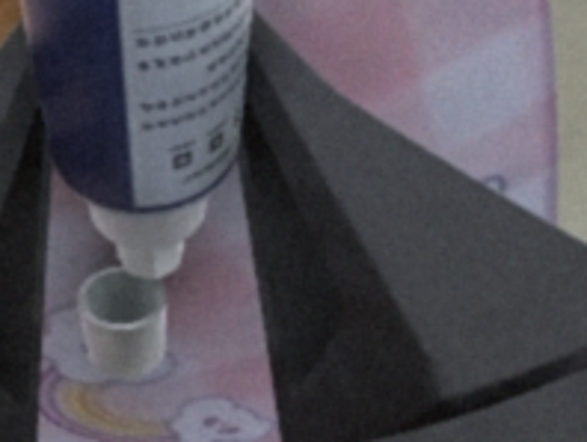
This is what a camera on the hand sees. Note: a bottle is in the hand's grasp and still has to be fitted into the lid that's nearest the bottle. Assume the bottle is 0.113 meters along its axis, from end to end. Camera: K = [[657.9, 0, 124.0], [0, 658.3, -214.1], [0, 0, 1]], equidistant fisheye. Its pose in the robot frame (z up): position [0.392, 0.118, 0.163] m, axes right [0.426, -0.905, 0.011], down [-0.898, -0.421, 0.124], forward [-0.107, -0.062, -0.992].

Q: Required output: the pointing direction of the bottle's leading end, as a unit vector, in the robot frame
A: [-0.85, -0.46, -0.24]

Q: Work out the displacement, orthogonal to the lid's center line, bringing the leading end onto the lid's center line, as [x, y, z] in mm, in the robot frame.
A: [-3.0, 5.6, 8.8]

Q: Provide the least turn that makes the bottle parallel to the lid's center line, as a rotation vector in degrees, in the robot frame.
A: [-7, 12, -1]

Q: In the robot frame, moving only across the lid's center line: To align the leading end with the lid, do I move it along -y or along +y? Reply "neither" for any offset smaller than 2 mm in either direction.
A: +y

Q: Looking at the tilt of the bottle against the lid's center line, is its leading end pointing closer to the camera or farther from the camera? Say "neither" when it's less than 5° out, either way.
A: farther

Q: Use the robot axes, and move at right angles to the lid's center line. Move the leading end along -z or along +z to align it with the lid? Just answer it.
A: +z

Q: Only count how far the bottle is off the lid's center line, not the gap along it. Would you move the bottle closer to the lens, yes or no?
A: Yes

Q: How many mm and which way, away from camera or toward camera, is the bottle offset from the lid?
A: 8.7 mm away from the camera.

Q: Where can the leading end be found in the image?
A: [150, 252]

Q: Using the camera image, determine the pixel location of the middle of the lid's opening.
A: [122, 296]

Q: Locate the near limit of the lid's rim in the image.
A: [123, 324]

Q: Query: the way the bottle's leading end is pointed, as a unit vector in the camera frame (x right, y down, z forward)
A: [0.05, 0.93, 0.36]

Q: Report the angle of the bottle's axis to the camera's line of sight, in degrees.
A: 28

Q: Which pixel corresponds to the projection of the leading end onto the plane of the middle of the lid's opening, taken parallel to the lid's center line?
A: [151, 266]

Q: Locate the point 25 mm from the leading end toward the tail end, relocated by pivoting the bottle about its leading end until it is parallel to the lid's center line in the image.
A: [147, 170]

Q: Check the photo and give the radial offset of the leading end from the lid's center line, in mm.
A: 10.9

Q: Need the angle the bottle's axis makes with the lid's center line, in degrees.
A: 14
